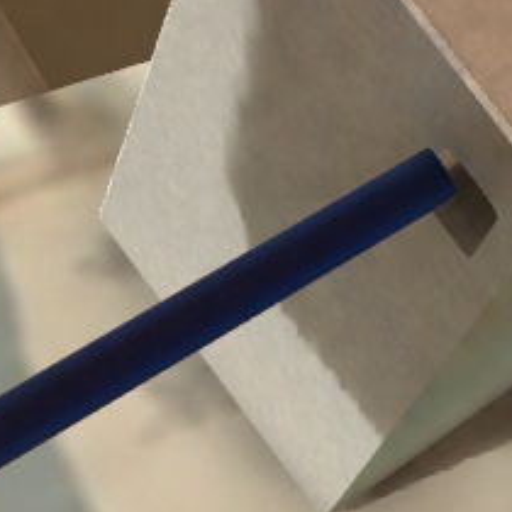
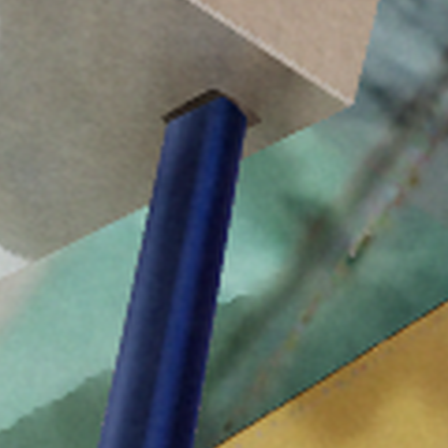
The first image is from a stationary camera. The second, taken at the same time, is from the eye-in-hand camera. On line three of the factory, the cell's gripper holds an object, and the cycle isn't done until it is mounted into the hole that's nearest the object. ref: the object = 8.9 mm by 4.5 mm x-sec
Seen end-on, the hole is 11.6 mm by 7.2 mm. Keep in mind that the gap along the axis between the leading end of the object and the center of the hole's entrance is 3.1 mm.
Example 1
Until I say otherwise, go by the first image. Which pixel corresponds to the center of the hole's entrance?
[457, 202]
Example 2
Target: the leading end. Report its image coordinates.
[420, 184]
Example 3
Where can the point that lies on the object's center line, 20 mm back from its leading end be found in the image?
[226, 298]
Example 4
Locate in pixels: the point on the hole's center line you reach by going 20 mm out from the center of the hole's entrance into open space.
[258, 339]
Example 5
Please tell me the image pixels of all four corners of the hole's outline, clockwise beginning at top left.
[445, 142], [501, 214], [469, 260], [415, 190]
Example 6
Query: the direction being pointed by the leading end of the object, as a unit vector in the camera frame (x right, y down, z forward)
[0.75, -0.44, 0.50]
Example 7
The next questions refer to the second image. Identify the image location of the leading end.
[208, 120]
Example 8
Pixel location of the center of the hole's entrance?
[211, 118]
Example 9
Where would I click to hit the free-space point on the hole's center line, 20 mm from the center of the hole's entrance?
[164, 275]
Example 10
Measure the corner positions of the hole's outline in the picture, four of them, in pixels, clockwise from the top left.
[158, 118], [215, 86], [266, 119], [207, 149]
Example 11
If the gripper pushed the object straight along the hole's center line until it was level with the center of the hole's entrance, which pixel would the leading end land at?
[215, 97]
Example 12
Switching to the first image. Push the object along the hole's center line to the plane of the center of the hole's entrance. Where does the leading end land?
[450, 163]
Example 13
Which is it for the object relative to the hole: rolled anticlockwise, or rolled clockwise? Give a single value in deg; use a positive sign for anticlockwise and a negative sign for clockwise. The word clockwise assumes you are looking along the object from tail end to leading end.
-11
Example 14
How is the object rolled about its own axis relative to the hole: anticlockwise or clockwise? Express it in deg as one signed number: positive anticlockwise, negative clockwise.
-11
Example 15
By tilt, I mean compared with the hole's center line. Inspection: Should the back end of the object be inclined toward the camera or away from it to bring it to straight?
The back end should be inclined 12° away from the camera.
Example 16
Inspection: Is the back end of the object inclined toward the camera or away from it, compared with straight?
The back end is inclined 12° toward the camera.
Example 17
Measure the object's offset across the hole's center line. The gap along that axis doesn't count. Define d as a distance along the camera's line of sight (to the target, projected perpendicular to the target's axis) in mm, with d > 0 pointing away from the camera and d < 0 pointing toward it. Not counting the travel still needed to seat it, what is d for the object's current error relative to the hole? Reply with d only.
-3.5
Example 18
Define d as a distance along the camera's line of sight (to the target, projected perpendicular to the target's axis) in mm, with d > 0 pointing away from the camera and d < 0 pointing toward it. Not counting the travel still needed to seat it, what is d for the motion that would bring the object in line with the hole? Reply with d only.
3.5
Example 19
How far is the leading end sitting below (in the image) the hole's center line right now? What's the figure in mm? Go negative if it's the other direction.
-2.9
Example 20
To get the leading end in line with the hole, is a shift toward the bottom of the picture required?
Yes
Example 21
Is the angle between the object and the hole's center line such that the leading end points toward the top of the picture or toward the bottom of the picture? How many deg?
Down, 3 degrees
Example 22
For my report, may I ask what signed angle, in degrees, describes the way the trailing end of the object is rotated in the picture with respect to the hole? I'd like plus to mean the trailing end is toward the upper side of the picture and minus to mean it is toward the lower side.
+3°
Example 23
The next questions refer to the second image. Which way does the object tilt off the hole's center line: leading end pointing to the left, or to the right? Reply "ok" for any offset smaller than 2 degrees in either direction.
Left
